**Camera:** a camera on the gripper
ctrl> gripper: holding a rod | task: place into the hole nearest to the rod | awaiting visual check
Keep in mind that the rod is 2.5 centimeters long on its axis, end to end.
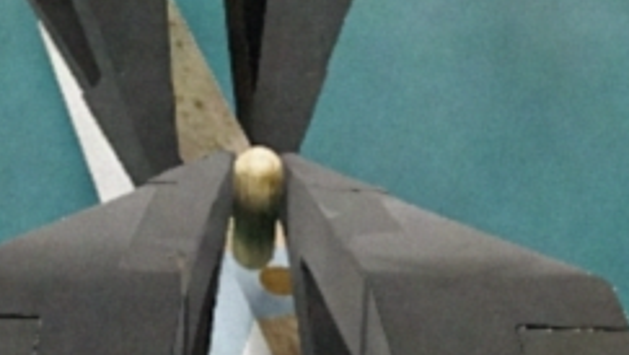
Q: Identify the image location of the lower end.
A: [252, 257]

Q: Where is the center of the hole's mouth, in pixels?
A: [279, 280]

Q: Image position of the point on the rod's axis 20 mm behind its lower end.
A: [257, 182]

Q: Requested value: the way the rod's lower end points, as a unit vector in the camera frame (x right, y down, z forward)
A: [-0.03, 0.65, 0.76]

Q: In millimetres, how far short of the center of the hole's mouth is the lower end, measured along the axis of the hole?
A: 6.8 mm

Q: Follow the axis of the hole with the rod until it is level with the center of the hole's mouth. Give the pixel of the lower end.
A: [245, 283]

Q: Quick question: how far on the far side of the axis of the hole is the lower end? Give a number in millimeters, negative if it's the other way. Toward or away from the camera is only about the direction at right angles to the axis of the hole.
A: -3.2

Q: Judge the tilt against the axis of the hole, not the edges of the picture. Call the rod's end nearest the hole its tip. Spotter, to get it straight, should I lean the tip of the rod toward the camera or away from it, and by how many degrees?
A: Toward the camera, 10°

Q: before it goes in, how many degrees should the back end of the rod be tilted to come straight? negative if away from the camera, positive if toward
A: -10°

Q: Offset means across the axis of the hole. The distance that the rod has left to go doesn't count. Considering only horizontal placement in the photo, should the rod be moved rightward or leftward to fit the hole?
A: It should be moved rightward.

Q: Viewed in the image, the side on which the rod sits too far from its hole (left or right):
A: Left

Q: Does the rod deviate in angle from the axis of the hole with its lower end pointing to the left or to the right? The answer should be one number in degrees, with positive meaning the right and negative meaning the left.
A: 7

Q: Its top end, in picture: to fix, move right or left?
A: right
